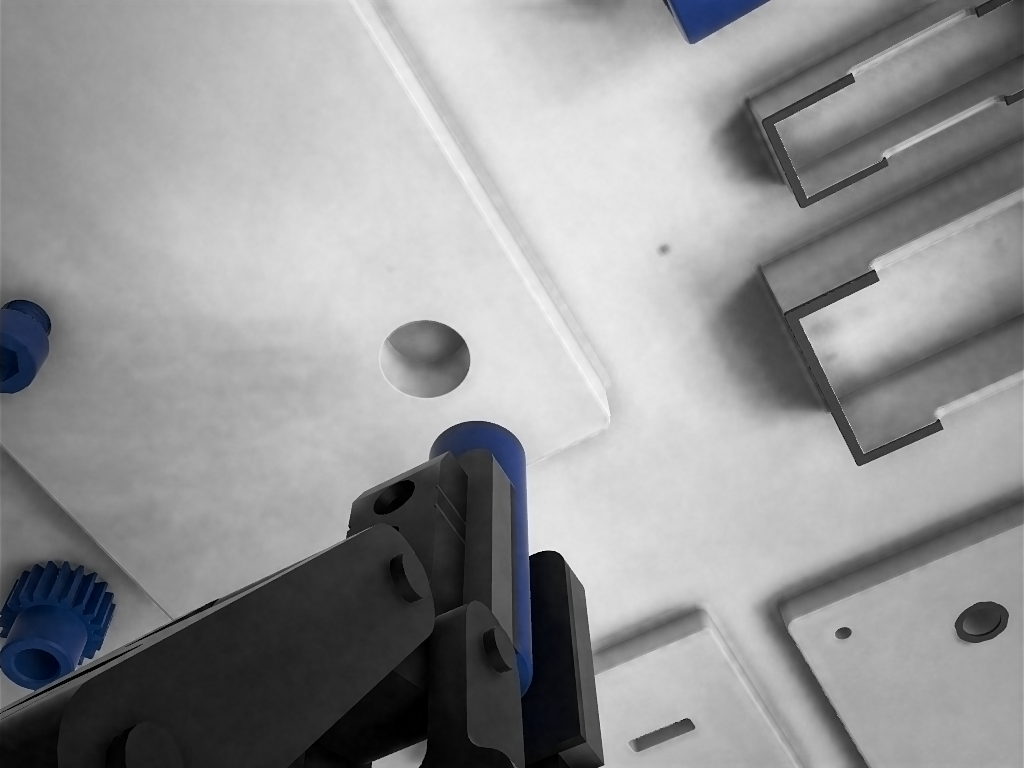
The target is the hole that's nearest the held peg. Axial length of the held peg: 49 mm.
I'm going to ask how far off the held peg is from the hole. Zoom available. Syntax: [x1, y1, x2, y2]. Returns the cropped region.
[300, 260, 580, 540]
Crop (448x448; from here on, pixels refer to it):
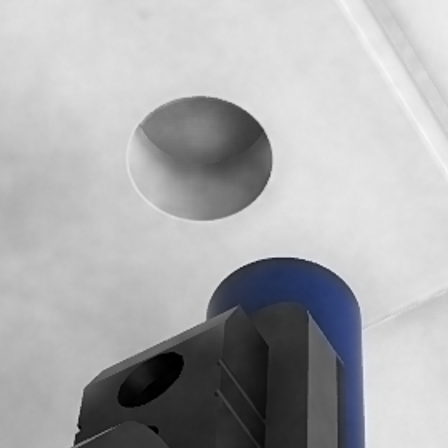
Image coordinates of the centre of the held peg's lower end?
(283, 319)
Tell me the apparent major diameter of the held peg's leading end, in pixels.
155 px
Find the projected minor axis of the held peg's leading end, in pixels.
127 px
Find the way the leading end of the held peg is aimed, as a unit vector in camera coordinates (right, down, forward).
[-0.01, -0.52, 0.85]
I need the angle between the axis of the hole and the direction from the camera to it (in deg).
30.4°
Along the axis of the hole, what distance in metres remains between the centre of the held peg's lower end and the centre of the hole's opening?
0.0301 m
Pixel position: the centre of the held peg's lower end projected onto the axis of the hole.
(192, 307)
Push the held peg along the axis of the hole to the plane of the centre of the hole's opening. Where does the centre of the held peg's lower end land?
(280, 171)
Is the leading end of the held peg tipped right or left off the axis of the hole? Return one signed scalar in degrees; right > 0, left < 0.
1.7
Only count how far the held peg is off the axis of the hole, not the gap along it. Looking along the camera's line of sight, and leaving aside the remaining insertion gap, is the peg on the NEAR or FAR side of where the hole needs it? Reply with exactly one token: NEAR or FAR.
FAR
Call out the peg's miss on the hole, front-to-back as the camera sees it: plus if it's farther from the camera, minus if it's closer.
+1.4 mm
